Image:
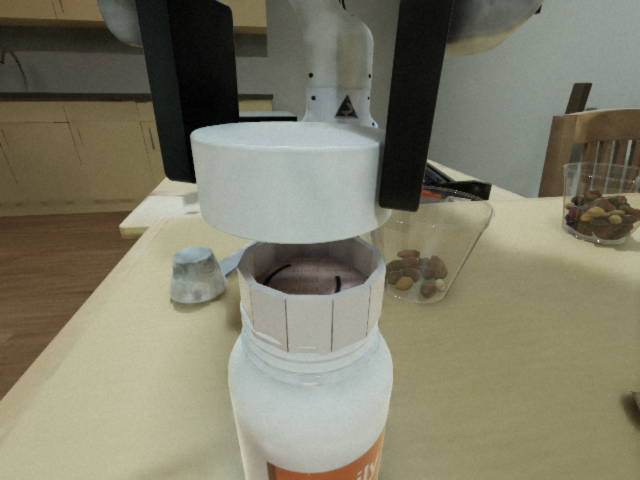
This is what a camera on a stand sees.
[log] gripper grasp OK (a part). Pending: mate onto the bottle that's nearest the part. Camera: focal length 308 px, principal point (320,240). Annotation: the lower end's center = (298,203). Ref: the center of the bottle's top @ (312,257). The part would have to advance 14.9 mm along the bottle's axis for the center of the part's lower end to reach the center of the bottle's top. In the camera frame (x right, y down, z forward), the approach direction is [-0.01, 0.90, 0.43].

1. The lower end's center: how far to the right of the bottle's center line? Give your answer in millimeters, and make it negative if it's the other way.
-3.4
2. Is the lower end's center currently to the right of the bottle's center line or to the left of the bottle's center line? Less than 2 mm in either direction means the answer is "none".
Left
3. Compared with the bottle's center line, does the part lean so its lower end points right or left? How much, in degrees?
Left, 1°
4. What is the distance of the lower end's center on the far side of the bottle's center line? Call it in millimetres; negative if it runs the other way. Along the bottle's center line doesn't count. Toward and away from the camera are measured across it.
-0.2
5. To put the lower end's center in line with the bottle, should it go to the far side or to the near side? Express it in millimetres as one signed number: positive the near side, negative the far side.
-0.2
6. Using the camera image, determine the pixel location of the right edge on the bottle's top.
(384,256)
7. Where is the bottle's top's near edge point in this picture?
(314,301)
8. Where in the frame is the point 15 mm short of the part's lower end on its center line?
(297,139)
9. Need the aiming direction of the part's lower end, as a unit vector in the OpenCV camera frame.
[-0.02, 0.90, 0.43]
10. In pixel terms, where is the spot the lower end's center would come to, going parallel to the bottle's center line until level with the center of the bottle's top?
(299,258)
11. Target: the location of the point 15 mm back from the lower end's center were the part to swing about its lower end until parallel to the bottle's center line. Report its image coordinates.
(296,139)
